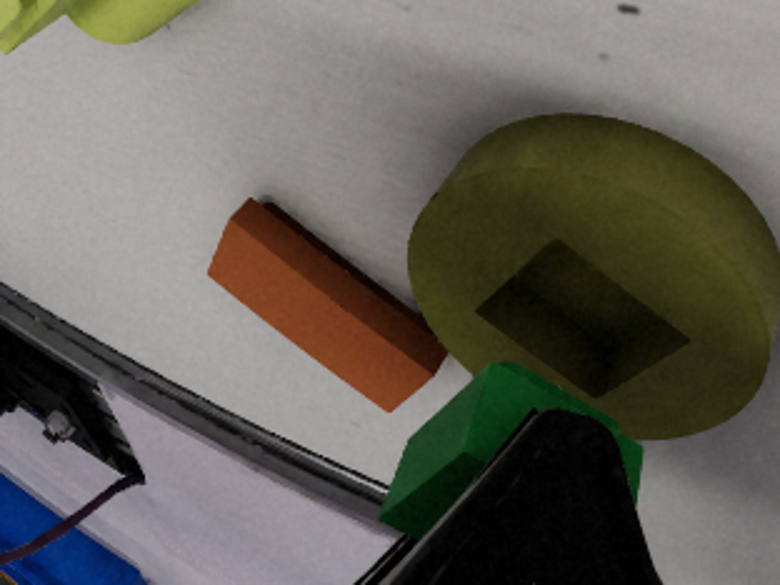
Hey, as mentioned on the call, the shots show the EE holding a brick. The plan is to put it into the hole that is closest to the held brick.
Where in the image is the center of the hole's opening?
(577, 326)
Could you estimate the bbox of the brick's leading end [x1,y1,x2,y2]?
[432, 353, 628, 481]
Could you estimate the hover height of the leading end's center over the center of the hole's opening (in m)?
0.0221 m
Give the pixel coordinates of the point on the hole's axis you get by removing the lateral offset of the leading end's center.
(536, 412)
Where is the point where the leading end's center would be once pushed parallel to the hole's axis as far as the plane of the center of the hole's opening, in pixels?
(568, 338)
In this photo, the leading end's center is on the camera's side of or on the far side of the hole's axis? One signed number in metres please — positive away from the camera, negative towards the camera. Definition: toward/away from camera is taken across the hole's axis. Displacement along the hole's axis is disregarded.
0.0048
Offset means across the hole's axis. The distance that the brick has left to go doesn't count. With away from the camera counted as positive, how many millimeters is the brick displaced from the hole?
4.8 mm
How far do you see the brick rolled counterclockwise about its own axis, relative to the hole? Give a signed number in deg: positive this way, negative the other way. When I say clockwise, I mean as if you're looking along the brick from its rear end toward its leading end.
0
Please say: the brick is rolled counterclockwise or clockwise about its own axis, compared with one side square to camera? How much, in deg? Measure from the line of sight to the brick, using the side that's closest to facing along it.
Clockwise, 24°
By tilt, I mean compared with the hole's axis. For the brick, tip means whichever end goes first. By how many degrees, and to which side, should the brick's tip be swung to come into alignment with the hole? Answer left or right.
9 degrees, right
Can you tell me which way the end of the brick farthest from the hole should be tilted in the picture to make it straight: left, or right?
Left
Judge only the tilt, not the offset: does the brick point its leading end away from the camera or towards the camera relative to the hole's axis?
Away
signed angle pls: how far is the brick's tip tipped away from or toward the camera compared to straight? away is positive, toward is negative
+7°
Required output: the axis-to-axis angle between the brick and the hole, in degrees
11°
